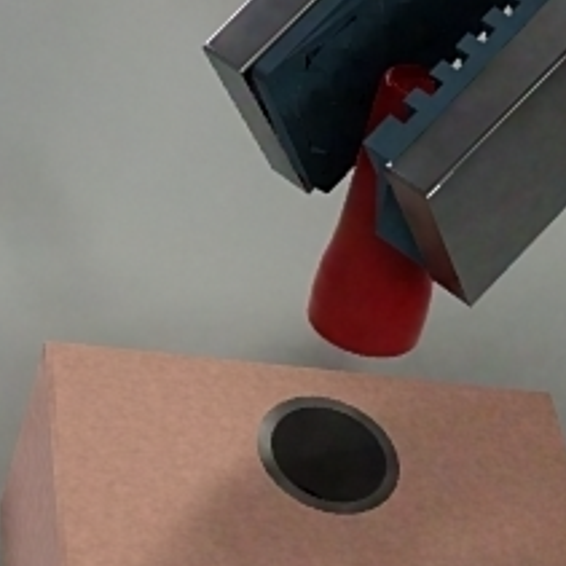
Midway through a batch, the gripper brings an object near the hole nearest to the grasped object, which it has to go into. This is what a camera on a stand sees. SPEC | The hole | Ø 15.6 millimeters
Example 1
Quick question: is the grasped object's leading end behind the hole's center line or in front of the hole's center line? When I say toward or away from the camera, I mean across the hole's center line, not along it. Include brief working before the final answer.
Lower end at (364, 323), hole at (329, 453)
Gap along the axis ≈ 18.6 mm
Pushed straight in, it lands at (316, 416)
Its miss has a component of 27.6 px away from the viewer
Scale that way ≈ 5.59 px/mm
Offset = 27.6 / 5.59 = 4.9 mm
=> Behind

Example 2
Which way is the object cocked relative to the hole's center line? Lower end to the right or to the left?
Right

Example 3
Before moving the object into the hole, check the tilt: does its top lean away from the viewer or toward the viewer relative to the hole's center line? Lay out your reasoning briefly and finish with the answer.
If it were straight, the object would be seen about 48° from end-on
It's seen about 56° from end-on
Its top leans 56 - 48 = 8° away from the viewer, so its lower end points toward the viewer
=> Away
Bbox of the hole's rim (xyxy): [270, 406, 386, 502]
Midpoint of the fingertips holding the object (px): (348, 177)
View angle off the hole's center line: 42 deg
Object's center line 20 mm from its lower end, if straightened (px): (423, 208)
